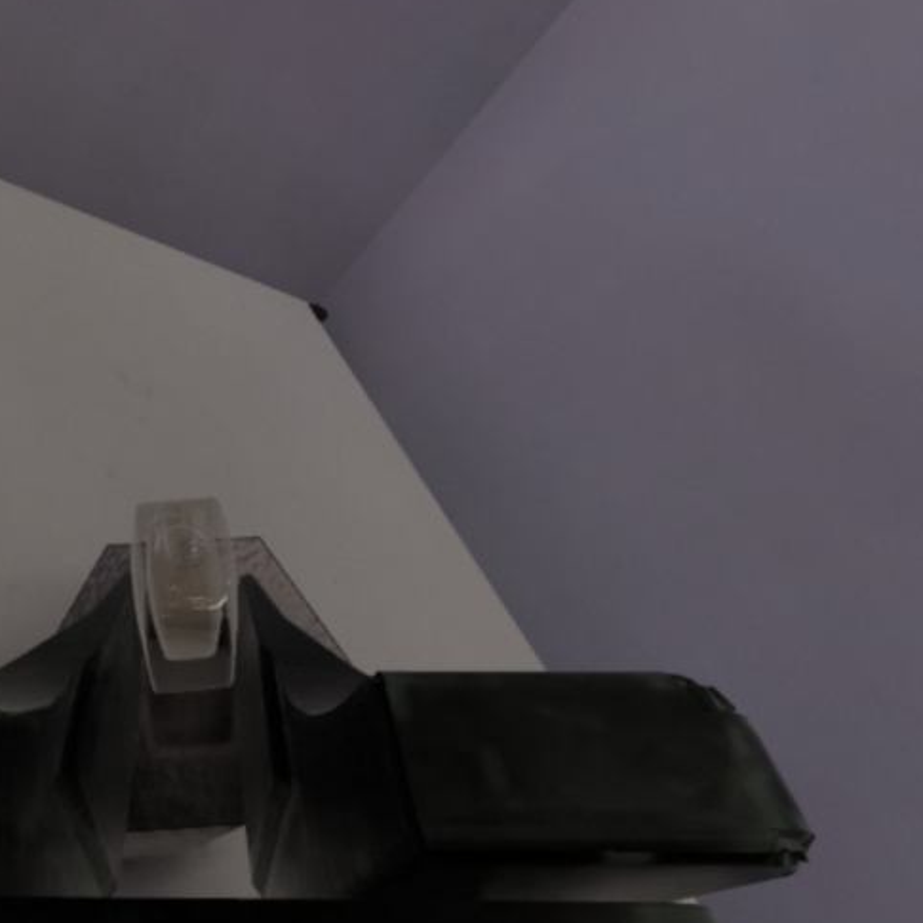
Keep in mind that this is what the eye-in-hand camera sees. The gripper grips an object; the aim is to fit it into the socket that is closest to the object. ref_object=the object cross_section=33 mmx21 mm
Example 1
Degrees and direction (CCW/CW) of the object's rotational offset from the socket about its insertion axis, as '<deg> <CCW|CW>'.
2.0 CCW

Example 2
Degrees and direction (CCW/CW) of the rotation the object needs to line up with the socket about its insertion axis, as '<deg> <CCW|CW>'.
2.0 CW

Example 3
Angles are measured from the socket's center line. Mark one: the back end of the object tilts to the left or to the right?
left

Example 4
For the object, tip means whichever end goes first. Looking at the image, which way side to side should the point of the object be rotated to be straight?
Left

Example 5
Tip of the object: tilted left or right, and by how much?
Right by 1.6°

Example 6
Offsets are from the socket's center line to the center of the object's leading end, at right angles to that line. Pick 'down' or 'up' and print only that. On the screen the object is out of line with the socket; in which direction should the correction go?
down

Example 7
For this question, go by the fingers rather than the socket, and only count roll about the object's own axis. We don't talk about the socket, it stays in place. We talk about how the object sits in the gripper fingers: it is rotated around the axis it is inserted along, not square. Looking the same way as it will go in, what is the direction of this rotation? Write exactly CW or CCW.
CCW

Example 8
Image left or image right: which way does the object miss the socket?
Image left

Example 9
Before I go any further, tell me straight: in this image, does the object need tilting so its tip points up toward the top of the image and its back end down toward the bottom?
Yes

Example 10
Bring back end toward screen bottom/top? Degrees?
Toward screen bottom, 15.4°
